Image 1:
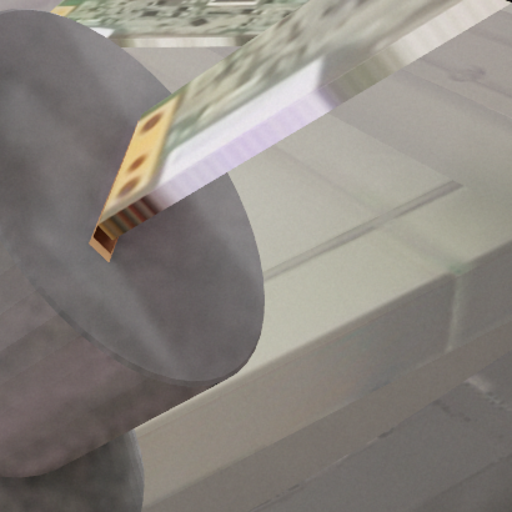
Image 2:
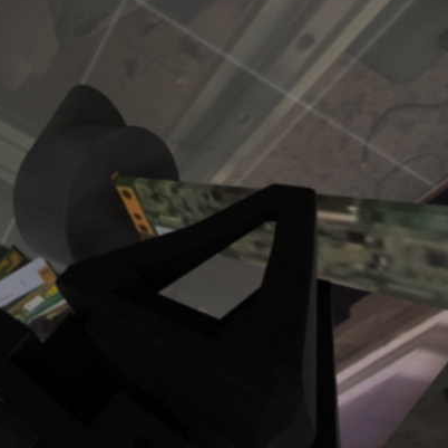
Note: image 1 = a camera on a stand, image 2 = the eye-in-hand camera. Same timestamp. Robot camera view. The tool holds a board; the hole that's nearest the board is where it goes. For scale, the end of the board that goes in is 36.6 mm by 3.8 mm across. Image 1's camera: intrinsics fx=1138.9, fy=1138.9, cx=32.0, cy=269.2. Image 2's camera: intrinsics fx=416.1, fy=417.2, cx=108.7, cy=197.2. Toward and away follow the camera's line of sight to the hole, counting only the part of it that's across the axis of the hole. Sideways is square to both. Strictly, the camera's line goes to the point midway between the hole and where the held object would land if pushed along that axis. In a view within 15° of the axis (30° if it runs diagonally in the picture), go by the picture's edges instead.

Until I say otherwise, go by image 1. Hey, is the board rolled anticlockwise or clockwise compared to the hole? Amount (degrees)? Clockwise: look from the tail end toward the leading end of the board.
anticlockwise, 1°
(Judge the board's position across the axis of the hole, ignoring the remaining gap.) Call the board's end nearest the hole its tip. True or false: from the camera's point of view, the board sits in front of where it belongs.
False
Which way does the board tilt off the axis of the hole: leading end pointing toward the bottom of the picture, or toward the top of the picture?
up
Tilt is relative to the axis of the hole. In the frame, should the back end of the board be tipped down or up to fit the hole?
up
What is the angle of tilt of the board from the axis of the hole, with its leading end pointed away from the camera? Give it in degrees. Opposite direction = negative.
0
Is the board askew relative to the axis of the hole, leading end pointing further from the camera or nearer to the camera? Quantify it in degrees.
0°
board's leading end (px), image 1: (126, 174)
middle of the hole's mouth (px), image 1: (124, 186)
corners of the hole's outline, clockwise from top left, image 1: (137, 126), (152, 142), (110, 254), (92, 237)
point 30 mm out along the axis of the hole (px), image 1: (250, 96)
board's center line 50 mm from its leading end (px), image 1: (360, 24)
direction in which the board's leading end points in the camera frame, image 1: [-0.69, 0.42, 0.59]
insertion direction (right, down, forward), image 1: [-0.65, 0.46, 0.60]
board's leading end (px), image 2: (129, 207)
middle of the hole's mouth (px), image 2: (130, 207)
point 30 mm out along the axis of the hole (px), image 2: (178, 218)
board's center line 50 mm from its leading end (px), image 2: (221, 223)
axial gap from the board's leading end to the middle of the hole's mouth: 1 mm
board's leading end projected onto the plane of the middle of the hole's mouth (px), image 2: (127, 207)
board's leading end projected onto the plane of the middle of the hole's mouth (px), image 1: (121, 177)
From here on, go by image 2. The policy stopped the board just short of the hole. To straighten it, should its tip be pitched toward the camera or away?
Its tip should be pitched away from the camera.
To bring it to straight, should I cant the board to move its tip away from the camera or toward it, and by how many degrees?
Tip away from the camera, 2°
